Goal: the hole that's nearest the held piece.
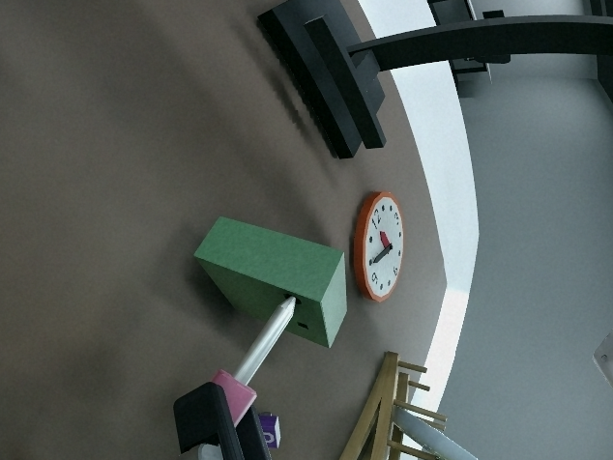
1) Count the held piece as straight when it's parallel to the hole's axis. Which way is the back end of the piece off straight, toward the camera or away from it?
Away from the camera, by 5°.
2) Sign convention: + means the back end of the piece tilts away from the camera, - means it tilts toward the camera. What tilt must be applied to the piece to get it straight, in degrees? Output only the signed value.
-5
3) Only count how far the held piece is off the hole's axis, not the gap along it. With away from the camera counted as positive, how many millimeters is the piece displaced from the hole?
-6.3 mm
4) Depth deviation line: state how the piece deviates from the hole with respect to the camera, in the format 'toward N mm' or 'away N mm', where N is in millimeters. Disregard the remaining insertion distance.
toward 6.3 mm
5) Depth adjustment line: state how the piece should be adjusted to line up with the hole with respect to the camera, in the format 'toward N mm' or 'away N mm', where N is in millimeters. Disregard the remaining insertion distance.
away 6.3 mm
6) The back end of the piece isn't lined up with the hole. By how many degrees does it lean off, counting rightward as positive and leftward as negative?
-5°
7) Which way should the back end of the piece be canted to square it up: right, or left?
It should be canted right.
